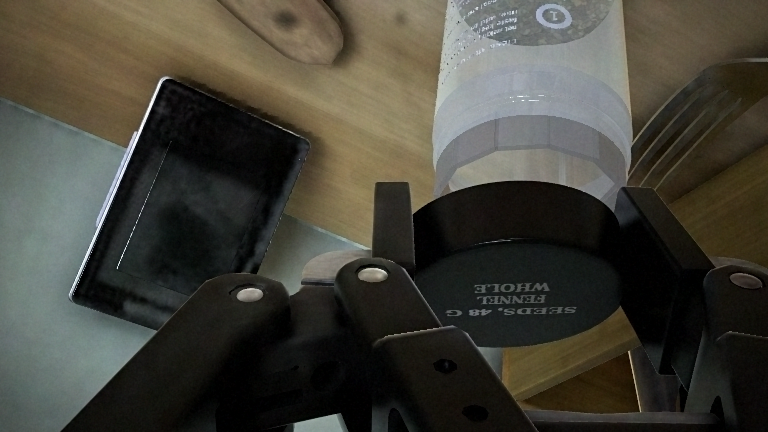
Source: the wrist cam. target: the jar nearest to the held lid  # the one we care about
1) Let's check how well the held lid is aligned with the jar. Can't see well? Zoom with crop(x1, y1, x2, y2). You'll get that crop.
crop(340, 20, 700, 380)
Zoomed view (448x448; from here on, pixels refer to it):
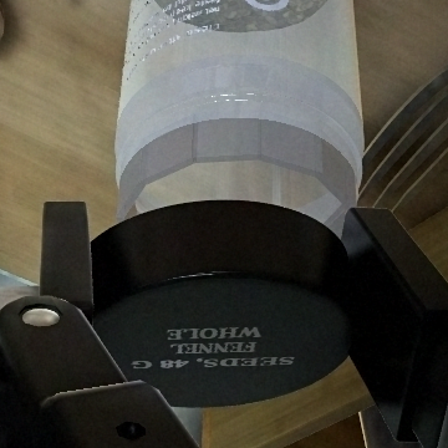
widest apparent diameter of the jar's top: 239 px
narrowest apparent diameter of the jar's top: 141 px

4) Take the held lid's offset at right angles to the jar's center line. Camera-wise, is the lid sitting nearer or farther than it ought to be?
farther
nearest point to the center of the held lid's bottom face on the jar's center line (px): (234, 273)
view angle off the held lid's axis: 59°

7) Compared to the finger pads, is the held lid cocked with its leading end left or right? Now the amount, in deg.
0°
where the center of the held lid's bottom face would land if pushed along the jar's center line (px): (208, 239)
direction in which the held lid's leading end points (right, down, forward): [0.01, -0.83, 0.55]
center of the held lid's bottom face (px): (206, 280)
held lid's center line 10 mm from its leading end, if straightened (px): (205, 330)
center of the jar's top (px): (235, 231)
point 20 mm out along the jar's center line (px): (233, 330)

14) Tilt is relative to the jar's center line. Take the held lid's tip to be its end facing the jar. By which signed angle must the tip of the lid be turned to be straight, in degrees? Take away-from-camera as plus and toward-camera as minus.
+2°

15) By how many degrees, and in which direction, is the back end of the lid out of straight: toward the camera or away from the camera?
2°, away from the camera
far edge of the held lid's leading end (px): (206, 345)
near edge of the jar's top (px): (238, 154)
